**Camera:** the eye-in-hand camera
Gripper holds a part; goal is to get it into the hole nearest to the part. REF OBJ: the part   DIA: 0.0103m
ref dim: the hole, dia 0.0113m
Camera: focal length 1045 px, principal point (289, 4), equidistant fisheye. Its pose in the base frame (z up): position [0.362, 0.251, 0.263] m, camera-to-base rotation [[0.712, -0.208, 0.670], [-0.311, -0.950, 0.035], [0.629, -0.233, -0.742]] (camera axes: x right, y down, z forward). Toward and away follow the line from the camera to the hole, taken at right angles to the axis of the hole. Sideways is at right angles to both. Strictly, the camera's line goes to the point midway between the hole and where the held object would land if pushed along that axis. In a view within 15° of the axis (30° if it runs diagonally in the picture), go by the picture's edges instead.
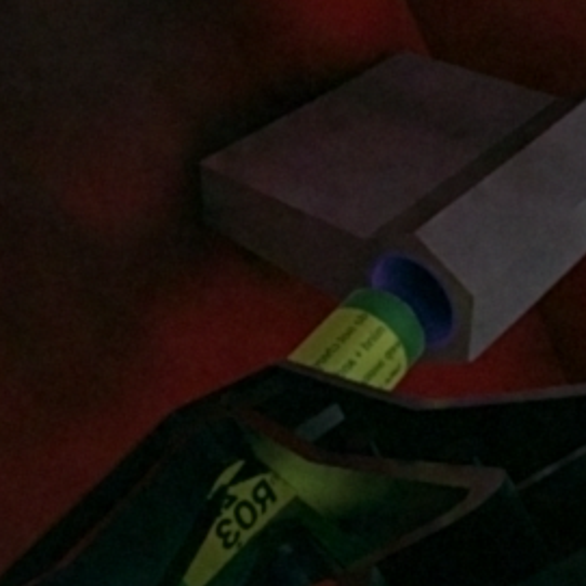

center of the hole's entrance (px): (411, 301)
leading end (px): (392, 317)
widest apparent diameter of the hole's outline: 100 px
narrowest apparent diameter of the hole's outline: 64 px
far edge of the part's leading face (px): (370, 334)
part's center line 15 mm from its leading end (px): (314, 401)
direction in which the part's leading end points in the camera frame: [0.59, -0.39, 0.71]
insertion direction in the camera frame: [0.68, -0.30, 0.67]
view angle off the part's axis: 52°
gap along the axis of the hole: 2.2 mm
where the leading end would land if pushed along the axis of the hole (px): (403, 307)

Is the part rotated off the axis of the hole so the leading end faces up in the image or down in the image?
up

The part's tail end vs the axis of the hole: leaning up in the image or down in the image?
down

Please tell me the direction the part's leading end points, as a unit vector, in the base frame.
[0.98, 0.21, -0.06]

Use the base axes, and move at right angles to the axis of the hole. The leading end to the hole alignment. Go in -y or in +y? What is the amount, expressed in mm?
0.8 mm +y

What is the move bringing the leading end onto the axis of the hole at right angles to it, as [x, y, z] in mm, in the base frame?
[-0.1, 0.8, 1.6]

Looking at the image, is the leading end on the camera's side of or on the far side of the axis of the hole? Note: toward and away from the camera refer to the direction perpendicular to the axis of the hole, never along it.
far side

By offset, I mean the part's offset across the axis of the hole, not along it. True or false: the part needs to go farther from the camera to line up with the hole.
False

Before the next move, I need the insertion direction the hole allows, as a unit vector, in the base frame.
[1.00, 0.10, 0.00]
